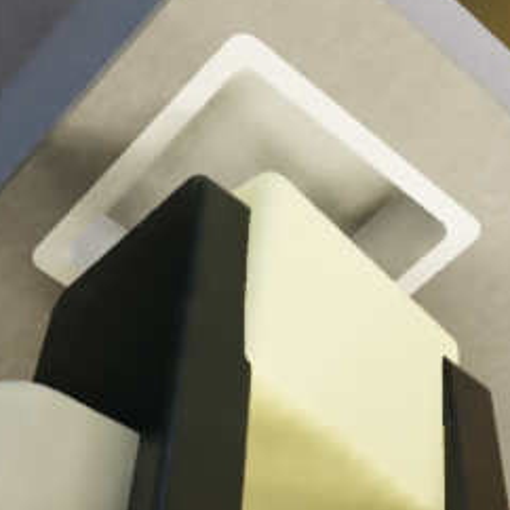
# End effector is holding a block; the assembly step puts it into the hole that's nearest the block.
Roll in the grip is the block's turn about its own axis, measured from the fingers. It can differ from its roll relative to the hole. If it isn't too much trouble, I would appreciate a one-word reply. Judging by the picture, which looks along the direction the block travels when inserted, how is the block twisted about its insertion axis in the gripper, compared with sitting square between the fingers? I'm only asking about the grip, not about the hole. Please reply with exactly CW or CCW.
CW
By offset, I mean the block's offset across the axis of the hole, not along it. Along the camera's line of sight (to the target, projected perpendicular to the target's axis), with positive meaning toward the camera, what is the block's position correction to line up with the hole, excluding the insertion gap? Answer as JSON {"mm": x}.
{"mm": 2.9}
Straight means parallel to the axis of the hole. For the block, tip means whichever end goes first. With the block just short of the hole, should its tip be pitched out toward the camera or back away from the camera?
Back away from the camera
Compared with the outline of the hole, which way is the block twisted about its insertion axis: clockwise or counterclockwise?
It's twisted clockwise.
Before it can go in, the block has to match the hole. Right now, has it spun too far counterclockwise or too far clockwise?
clockwise
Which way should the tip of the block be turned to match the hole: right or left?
Left
